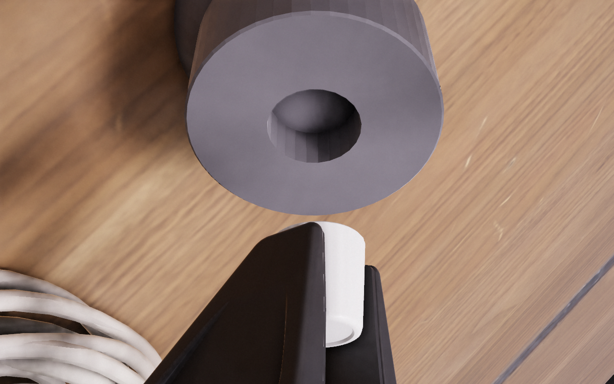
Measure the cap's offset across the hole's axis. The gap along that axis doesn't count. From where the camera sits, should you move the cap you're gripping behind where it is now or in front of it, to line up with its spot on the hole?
In front
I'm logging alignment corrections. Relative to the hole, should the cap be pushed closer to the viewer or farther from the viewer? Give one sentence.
It should be pushed closer to the viewer.
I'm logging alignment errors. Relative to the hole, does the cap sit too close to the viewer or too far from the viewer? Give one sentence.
It sits too far from the viewer.
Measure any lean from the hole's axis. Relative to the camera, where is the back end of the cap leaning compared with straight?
Away from the camera
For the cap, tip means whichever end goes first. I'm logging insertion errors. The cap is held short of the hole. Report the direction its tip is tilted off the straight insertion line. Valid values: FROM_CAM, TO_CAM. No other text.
TO_CAM
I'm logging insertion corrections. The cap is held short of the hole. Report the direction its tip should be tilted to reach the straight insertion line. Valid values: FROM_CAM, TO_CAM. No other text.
FROM_CAM
